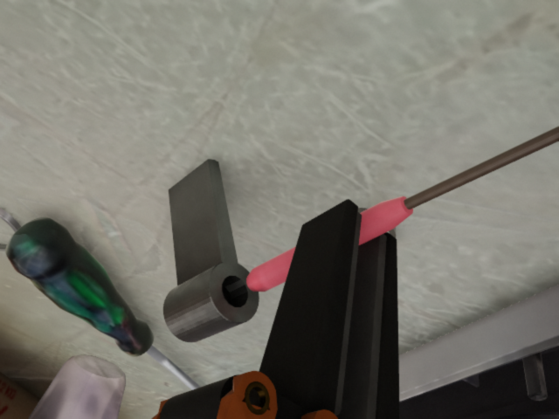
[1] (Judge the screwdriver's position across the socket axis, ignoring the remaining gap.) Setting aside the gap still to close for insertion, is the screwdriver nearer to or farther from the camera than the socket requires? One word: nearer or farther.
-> farther

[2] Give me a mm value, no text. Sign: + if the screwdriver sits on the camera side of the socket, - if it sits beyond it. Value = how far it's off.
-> -4.7

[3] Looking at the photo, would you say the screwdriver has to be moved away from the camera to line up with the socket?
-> No
